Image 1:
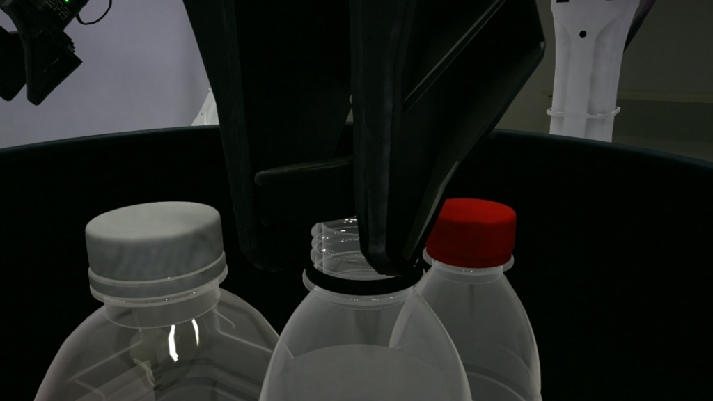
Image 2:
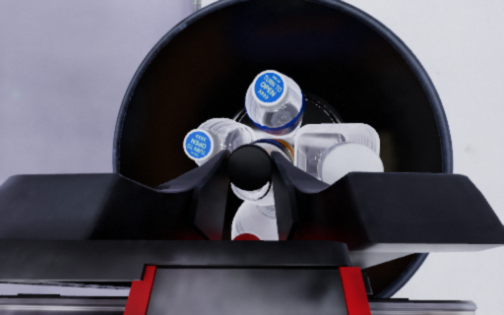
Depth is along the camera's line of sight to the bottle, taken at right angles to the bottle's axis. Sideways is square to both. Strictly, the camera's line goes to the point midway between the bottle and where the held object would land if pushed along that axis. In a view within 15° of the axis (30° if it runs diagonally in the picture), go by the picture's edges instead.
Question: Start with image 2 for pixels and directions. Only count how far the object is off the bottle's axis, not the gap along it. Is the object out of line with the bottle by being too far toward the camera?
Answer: Yes

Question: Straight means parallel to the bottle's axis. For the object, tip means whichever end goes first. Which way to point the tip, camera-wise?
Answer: Toward the camera.

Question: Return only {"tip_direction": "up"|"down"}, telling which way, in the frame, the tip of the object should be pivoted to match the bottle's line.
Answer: {"tip_direction": "down"}

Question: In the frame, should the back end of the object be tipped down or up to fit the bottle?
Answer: up

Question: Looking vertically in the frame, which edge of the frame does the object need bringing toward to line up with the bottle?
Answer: The bottom edge

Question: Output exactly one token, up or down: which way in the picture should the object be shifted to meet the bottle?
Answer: down
